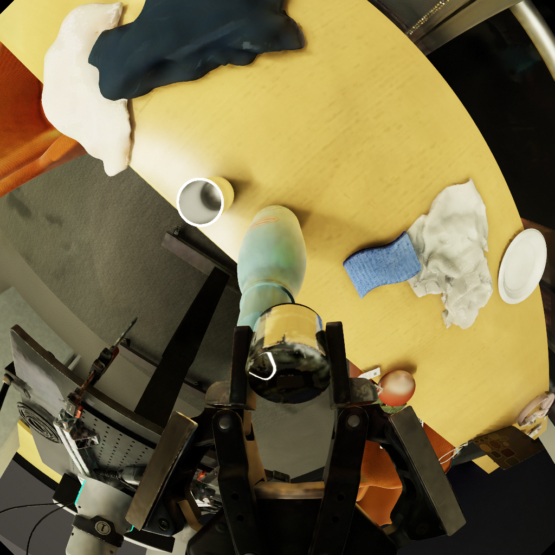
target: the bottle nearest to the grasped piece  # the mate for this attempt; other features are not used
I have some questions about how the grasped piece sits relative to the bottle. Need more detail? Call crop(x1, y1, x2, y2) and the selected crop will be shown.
crop(190, 250, 370, 430)
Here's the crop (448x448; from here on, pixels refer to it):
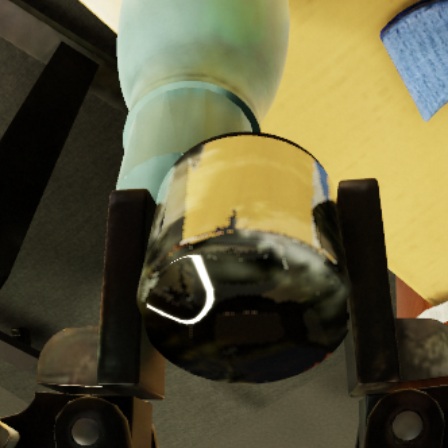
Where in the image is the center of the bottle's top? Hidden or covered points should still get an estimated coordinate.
[186, 215]
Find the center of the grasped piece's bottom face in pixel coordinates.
[247, 205]
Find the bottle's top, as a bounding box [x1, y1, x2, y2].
[112, 152, 260, 271]
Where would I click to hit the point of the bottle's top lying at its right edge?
[261, 217]
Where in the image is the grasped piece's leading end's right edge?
[333, 207]
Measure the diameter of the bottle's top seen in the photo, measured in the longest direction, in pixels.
148 px
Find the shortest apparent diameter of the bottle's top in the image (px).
117 px
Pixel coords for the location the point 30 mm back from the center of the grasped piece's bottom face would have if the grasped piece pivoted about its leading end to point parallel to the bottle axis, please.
[251, 305]
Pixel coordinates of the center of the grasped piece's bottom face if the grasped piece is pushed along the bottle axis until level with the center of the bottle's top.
[247, 198]
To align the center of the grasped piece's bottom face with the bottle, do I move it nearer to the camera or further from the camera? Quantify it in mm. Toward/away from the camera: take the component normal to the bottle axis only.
Further, 5.0 mm
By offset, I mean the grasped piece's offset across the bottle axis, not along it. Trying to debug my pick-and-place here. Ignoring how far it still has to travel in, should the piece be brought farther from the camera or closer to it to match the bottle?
Farther
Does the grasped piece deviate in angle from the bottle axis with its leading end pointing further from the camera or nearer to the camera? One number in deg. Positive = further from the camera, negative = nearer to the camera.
-1
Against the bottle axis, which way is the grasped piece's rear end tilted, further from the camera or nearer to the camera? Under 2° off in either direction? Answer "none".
none
